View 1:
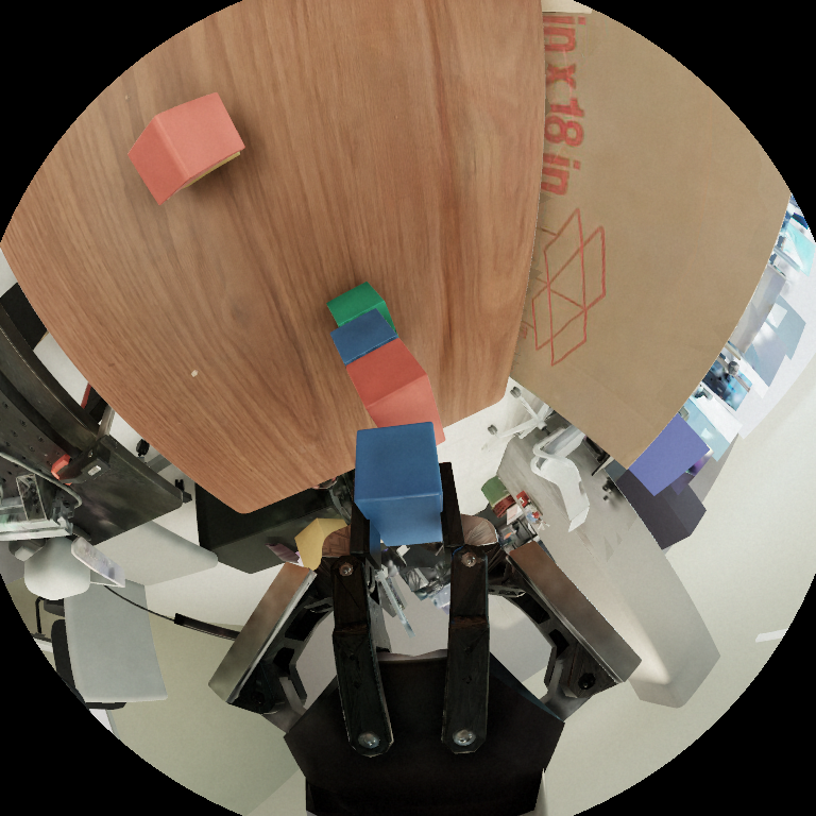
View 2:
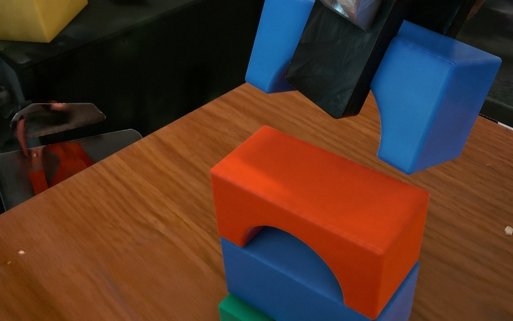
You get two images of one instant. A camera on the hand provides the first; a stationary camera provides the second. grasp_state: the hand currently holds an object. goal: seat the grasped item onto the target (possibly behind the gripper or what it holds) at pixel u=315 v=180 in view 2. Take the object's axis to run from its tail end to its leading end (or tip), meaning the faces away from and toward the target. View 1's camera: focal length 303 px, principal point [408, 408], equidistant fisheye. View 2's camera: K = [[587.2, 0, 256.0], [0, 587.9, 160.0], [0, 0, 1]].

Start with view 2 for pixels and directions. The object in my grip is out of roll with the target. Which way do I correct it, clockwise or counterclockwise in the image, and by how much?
Counterclockwise, by 8°.

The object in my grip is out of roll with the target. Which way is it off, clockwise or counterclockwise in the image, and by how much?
Clockwise, by 8°.

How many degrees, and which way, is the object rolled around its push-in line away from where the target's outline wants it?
8° clockwise.

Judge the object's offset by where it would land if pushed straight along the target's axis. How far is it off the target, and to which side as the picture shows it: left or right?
8.5 mm to the right

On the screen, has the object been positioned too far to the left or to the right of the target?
It has been positioned too far to the right.

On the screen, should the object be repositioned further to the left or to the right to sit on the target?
It should be repositioned further to the left.

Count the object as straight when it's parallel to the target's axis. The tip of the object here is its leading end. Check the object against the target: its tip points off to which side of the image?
Left

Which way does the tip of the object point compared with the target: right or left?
Left

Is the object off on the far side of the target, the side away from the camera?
Yes

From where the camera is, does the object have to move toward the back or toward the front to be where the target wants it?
front

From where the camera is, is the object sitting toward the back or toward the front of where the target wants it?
back

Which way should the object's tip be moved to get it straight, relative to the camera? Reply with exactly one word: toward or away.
away

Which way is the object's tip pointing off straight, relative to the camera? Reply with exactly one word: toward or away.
toward

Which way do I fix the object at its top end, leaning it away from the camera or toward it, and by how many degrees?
Toward the camera, 15°
